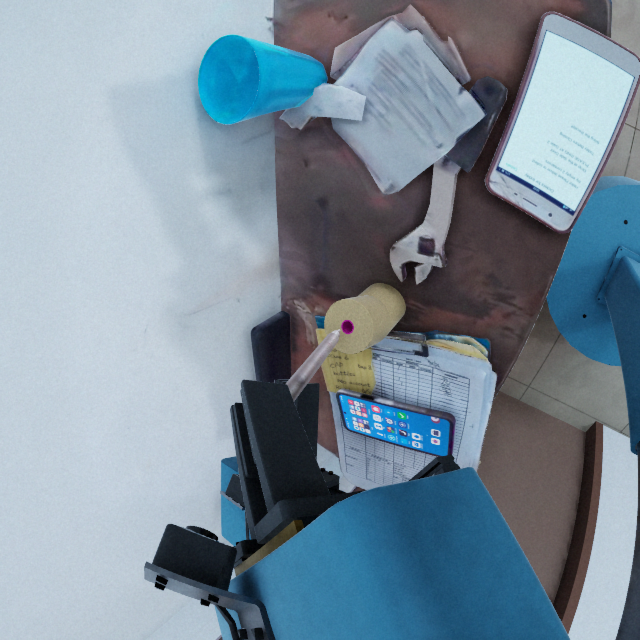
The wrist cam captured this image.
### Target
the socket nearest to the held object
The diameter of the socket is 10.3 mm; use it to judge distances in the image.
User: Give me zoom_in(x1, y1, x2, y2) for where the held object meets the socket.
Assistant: zoom_in(280, 280, 380, 380)
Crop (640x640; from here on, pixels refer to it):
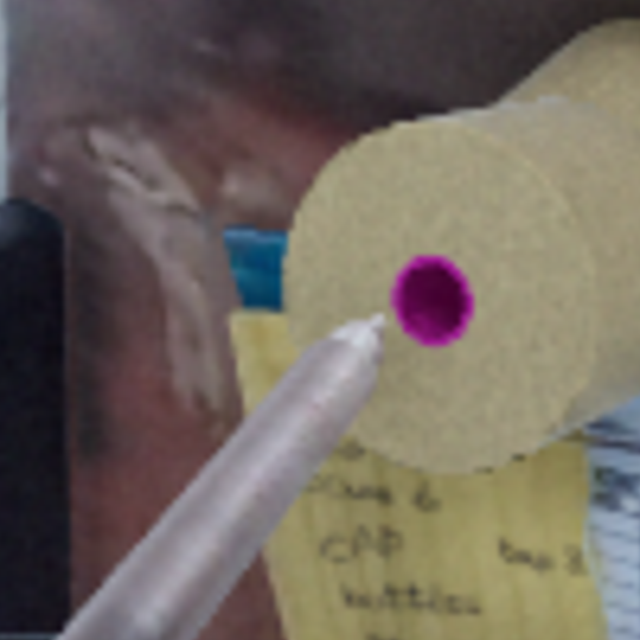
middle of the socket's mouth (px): x=432, y=301
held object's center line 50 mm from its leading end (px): x=260, y=471
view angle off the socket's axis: 31°
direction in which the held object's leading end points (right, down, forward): [0.32, -0.30, 0.90]
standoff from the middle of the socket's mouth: 16.7 mm
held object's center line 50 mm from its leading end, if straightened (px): x=152, y=396
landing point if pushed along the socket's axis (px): x=443, y=297
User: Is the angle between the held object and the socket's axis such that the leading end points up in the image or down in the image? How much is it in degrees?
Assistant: up, 13°
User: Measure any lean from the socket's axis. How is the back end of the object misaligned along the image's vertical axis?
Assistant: Tilted down
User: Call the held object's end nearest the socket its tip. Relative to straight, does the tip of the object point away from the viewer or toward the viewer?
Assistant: away
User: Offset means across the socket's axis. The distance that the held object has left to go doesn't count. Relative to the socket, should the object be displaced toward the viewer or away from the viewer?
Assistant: Away from the viewer
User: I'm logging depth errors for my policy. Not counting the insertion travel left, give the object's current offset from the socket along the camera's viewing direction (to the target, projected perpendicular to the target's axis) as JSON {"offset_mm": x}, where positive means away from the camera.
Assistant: {"offset_mm": -1.8}
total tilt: 17°
